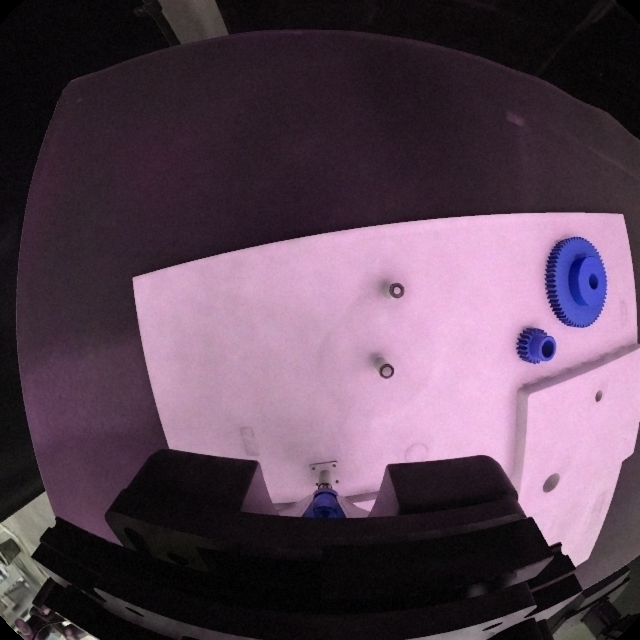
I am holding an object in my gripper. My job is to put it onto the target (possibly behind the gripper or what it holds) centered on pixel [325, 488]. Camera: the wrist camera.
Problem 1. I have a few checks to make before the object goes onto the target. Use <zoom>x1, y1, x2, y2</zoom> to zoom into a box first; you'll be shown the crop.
<zoom>270, 420, 370, 520</zoom>
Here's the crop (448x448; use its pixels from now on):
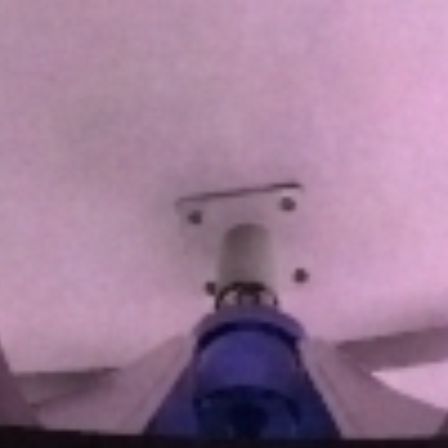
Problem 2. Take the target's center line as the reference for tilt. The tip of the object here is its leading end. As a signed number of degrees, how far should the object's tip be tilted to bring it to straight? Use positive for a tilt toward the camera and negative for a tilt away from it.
-4°
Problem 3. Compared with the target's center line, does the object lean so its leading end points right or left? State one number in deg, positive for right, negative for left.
0
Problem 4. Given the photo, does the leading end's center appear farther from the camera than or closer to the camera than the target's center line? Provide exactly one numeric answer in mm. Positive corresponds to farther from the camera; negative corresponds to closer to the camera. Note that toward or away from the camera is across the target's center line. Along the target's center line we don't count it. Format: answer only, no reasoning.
-2.3
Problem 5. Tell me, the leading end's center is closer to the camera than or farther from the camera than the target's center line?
Closer
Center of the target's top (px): (247, 309)
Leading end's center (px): (248, 345)
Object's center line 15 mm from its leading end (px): (245, 429)
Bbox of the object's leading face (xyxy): [187, 301, 309, 387]
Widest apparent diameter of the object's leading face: 122 px
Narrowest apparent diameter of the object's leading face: 86 px
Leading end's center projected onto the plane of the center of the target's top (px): (249, 294)
